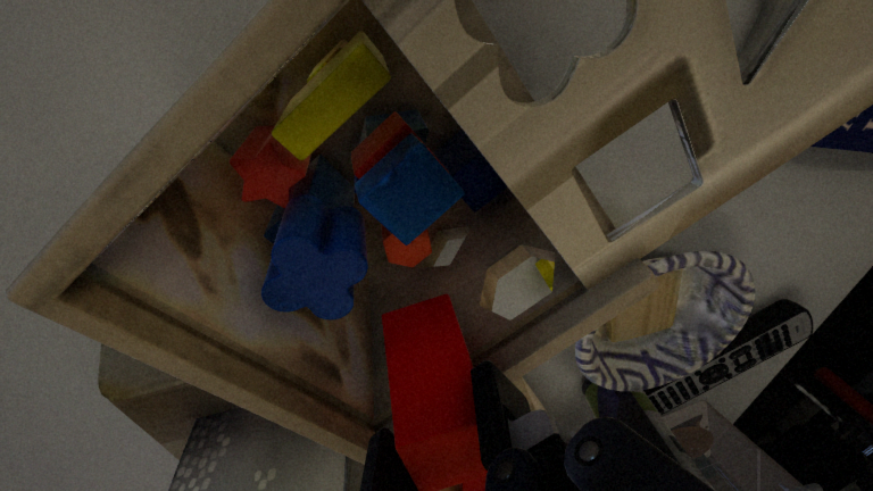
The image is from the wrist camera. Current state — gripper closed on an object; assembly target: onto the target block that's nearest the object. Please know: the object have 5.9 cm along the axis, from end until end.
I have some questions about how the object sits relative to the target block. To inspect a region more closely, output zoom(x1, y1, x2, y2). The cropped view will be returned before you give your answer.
zoom(290, 111, 670, 491)
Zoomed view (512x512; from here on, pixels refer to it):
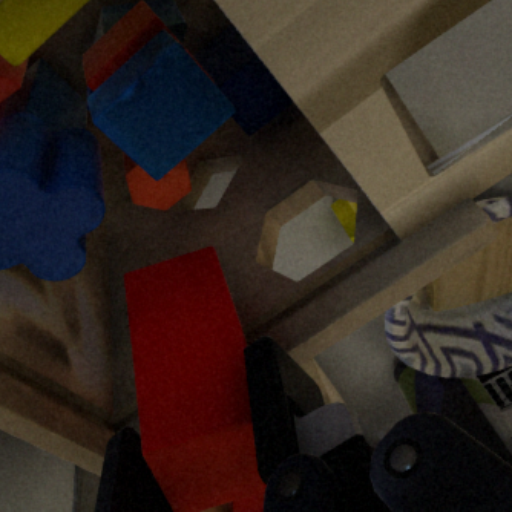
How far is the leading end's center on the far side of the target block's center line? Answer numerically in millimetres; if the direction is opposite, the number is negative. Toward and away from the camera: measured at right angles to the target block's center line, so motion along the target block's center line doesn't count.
7.9
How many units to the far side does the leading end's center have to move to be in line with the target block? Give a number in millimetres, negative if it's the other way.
-7.9
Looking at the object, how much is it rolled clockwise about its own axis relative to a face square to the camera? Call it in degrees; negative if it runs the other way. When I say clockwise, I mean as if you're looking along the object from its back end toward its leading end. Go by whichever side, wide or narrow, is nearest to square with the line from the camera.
-5.9
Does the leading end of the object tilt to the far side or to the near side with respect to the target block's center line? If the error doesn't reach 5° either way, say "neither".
neither
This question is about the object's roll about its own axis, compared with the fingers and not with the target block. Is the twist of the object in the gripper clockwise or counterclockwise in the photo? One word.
clockwise
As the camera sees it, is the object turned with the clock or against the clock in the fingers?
with
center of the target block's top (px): (159, 183)
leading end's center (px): (179, 291)
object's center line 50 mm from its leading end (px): (210, 436)
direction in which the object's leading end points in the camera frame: [-0.18, -0.52, 0.84]
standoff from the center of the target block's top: 52.0 mm
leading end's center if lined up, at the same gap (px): (177, 272)
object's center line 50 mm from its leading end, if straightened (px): (208, 437)
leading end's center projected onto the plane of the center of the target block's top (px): (161, 200)
